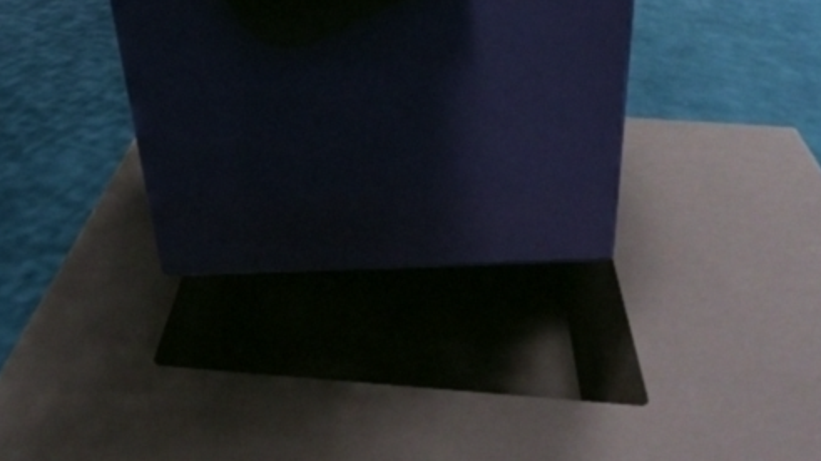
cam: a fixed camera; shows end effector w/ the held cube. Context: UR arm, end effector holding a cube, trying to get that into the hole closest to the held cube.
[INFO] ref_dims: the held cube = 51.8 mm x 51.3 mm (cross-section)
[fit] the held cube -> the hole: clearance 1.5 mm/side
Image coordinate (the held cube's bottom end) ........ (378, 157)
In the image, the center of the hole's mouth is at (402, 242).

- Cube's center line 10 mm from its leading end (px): (374, 90)
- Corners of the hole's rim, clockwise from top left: (233, 130), (587, 152), (649, 405), (137, 371)
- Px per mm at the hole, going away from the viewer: 4.4
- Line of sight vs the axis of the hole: 55.1°
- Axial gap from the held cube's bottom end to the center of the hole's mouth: 8.2 mm
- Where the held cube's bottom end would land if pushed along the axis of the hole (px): (376, 208)

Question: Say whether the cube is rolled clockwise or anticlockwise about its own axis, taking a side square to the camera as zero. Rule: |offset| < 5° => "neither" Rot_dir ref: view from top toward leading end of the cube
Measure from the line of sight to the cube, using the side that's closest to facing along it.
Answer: neither

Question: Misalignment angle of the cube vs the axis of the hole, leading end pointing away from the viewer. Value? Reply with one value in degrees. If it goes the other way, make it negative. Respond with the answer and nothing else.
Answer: +0.5

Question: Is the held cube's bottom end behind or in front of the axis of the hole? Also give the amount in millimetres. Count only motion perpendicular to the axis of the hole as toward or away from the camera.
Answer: Behind, 7.7 mm

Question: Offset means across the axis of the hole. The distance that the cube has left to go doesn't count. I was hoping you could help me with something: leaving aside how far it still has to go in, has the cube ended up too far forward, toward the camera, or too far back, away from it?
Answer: back

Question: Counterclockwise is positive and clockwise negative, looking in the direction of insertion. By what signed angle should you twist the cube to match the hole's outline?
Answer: -4.4°

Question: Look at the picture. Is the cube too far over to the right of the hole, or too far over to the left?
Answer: left

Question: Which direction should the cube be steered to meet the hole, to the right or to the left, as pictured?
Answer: It should be steered to the right.

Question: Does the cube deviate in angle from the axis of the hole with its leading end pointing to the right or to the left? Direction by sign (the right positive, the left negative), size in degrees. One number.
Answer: +4.8
